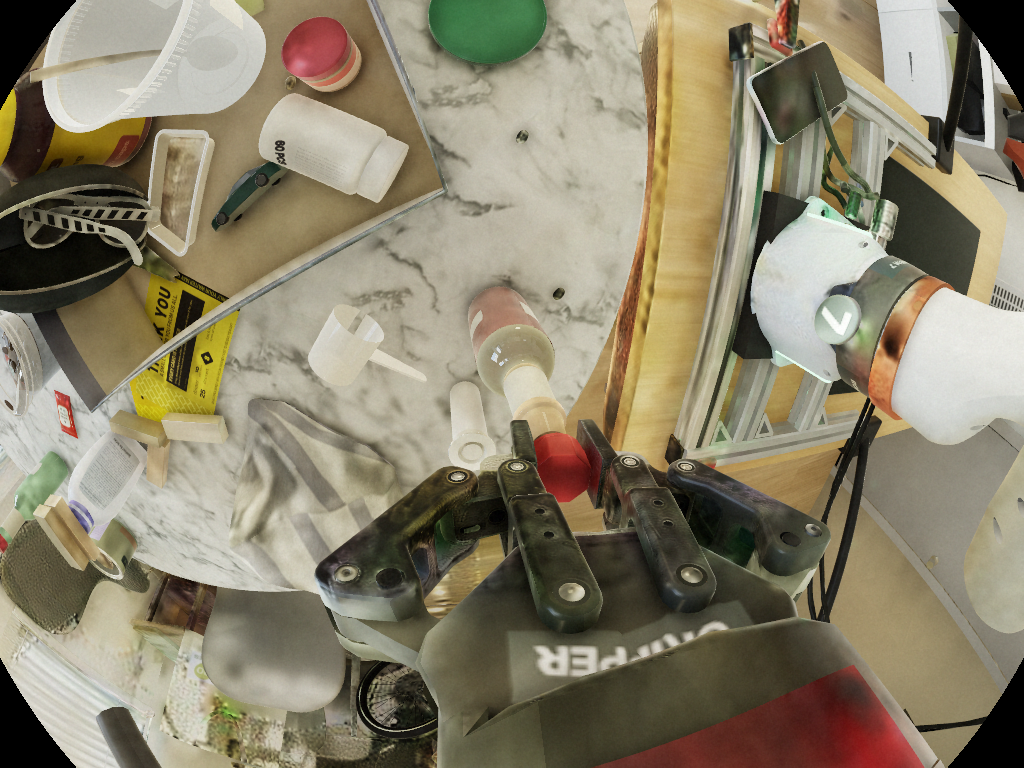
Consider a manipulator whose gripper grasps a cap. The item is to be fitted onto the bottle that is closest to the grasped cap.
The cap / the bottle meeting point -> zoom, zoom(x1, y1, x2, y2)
zoom(480, 370, 630, 520)
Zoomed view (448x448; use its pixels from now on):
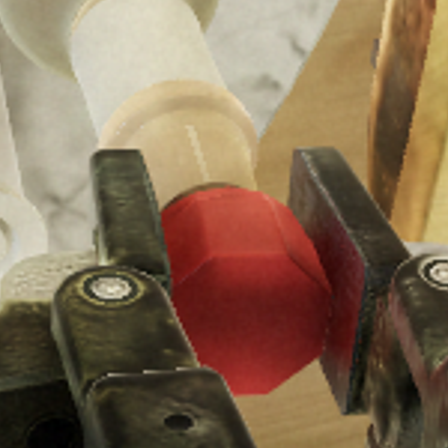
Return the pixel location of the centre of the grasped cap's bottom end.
(221, 261)
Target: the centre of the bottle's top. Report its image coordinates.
(207, 230)
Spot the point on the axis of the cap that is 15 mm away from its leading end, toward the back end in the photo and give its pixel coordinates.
(241, 330)
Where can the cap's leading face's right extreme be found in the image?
(305, 231)
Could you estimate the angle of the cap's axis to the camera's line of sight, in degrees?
37°
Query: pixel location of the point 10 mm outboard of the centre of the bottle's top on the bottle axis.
(224, 272)
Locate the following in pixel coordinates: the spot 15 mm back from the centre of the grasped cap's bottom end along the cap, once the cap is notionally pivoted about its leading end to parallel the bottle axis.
(250, 336)
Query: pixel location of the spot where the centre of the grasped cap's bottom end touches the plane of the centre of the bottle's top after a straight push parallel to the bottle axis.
(193, 189)
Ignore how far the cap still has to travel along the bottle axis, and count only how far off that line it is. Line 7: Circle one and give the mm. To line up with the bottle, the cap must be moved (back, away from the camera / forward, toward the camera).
Back, away from the camera, 8 mm
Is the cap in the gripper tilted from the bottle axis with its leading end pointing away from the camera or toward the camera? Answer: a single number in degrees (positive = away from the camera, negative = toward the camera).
+6
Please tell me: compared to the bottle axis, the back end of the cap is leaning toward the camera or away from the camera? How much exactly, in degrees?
Toward, 6°
